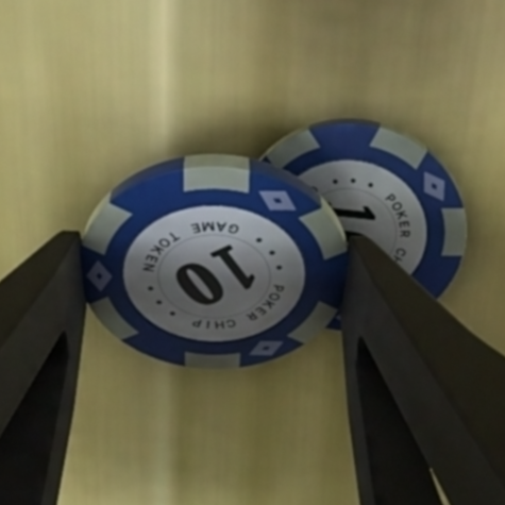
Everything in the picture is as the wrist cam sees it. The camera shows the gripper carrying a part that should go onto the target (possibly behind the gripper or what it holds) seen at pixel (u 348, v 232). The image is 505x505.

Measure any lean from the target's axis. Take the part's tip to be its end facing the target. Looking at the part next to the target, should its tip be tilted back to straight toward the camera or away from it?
Its tip should be tilted back away from the camera.
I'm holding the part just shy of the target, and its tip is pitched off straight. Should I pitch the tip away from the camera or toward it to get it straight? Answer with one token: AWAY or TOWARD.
AWAY
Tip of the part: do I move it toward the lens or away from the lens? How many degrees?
Away from the lens, 12°
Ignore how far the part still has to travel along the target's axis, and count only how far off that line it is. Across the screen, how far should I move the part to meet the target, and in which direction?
19.5 mm to the right
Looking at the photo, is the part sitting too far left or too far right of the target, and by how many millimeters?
Too far left, 19.5 mm
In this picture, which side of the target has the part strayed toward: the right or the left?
It has strayed toward the left.
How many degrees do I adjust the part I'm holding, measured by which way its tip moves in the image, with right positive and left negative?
13°
